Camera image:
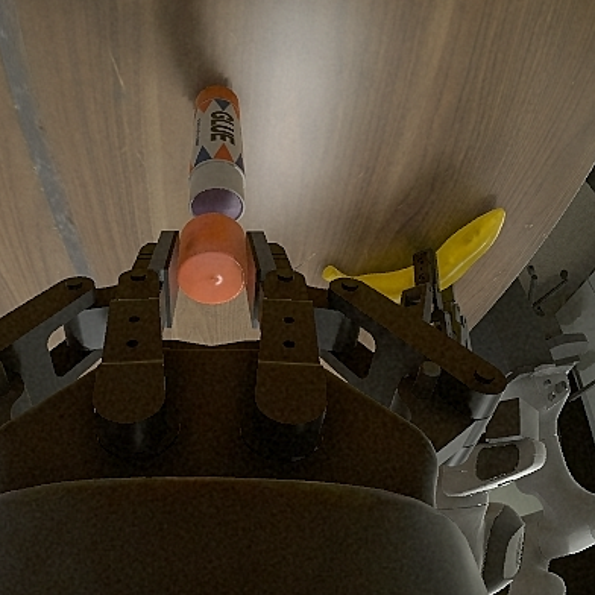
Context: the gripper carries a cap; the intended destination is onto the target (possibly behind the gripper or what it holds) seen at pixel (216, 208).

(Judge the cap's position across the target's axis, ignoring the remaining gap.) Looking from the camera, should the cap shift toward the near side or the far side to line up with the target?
Near side
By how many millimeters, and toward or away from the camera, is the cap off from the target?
3 mm away from the camera.
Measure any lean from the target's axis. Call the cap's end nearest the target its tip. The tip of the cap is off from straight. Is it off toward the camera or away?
away
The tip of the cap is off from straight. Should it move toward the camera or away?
toward
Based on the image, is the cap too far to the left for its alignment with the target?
Yes
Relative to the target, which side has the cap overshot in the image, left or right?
Left
